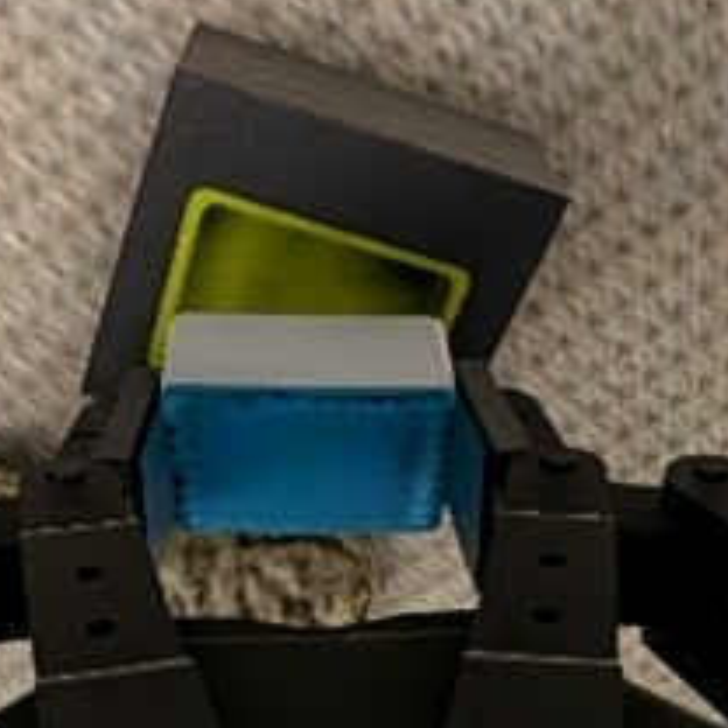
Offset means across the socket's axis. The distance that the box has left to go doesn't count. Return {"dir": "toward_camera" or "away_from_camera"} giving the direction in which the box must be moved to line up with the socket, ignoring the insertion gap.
{"dir": "toward_camera"}
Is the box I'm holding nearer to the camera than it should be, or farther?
It's farther than it should be.
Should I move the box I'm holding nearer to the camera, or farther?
I should move it nearer.
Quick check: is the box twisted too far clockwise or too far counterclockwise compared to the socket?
counterclockwise
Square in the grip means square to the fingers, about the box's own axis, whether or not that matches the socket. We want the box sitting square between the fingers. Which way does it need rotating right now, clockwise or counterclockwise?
It needs rotating counterclockwise, by 2°.
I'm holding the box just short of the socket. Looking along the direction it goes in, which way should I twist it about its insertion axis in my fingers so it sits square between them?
Counterclockwise
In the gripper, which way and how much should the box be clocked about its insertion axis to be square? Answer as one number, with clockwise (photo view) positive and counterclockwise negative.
-2°
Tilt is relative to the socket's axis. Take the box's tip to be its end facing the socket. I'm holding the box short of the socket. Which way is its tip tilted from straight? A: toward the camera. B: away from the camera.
A
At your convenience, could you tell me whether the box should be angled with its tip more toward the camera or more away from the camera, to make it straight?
Away
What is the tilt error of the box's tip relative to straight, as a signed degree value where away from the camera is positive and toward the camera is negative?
-7°
